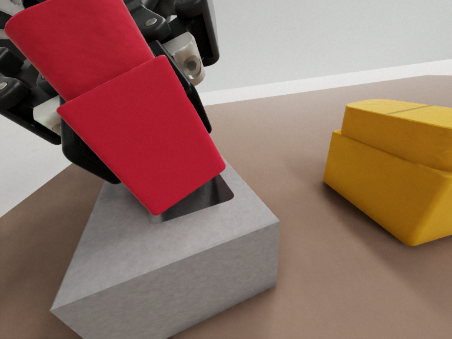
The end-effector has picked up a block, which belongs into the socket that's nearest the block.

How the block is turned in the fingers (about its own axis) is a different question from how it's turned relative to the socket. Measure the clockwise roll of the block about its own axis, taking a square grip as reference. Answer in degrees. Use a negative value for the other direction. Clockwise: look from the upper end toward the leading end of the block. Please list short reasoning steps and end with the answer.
Across its leading end, its midline runs from (150, 197) to (213, 156)
Square in the fingers, that would run from (150, 195) to (215, 157)
So it's rolled about 7° anticlockwise
Answer: -7

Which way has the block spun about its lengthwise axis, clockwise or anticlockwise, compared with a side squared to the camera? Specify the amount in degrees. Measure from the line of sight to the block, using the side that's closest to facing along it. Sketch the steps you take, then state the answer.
Across its leading end, its midline runs from (150, 197) to (213, 156)
Square to the camera, that would run from (150, 198) to (213, 155)
So it's rolled about 2° clockwise
Answer: 2° clockwise

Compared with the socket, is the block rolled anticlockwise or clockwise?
anticlockwise

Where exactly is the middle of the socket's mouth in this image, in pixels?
(187, 188)

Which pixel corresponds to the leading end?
(183, 176)

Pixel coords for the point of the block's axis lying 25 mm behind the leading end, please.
(144, 122)

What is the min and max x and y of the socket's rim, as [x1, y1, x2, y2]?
[148, 163, 236, 226]

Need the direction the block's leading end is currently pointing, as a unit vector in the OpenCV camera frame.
[0.41, 0.76, 0.50]

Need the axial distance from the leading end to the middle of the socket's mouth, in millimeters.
7.3

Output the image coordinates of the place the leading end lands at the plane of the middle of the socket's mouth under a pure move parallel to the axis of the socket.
(187, 190)

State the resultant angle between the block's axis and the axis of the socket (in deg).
18
